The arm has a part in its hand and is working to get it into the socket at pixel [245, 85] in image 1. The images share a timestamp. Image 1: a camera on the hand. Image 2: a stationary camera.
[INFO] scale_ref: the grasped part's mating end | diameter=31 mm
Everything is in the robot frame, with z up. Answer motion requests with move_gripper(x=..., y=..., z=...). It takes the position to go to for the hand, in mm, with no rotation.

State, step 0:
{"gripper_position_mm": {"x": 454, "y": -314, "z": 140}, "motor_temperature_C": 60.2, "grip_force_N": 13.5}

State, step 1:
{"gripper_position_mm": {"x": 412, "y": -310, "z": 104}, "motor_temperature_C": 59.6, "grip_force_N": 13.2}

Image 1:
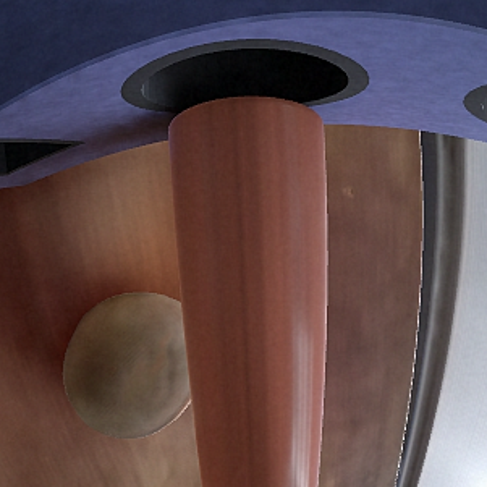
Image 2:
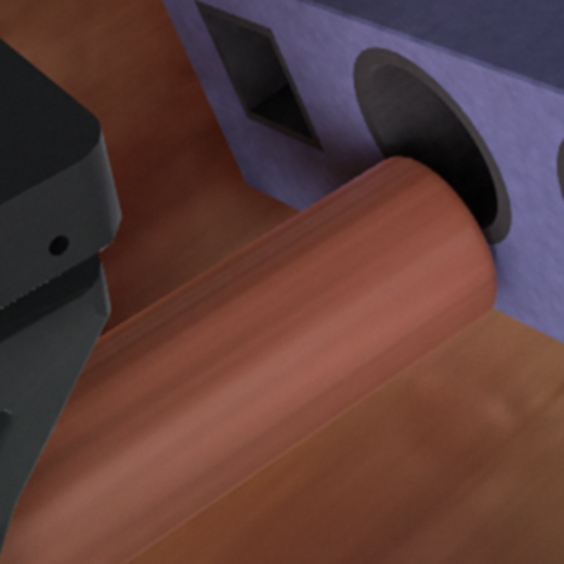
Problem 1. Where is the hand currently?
{"x": 412, "y": -310, "z": 104}

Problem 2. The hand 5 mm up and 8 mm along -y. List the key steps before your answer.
Now at {"x": 412, "y": -310, "z": 104}
Move by {"x": 0, "y": -8, "z": 5}
x: 412 + 0 = 412
y: -310 - 8 = -318
z: 104 + 5 = 109
Final answer: move_gripper(x=412, y=-318, z=109)

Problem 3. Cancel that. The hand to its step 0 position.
move_gripper(x=454, y=-314, z=140)
